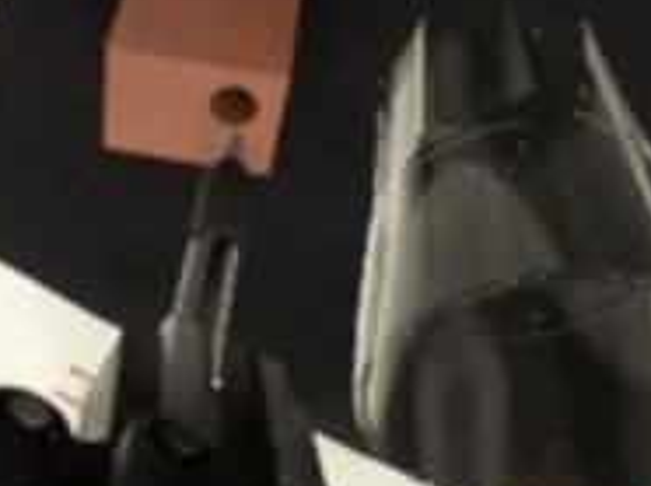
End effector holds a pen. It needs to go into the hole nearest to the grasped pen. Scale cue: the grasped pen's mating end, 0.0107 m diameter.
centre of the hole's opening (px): (233, 106)
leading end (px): (236, 134)
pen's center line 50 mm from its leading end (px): (206, 287)
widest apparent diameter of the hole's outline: 49 px
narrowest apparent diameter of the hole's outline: 38 px
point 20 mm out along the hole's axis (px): (223, 162)
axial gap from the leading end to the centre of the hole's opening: 14.2 mm
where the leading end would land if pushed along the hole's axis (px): (243, 96)
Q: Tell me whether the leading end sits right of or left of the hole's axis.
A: right
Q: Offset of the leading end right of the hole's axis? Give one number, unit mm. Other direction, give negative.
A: 2.0
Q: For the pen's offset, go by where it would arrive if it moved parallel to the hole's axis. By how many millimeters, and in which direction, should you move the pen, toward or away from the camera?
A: 3.7 mm away from the camera
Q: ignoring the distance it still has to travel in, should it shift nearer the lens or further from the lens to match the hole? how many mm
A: further from the lens, 3.7 mm
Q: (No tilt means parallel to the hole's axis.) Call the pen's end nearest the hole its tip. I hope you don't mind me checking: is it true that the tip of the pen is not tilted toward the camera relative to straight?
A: Yes
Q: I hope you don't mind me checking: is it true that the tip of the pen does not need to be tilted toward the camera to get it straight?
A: No
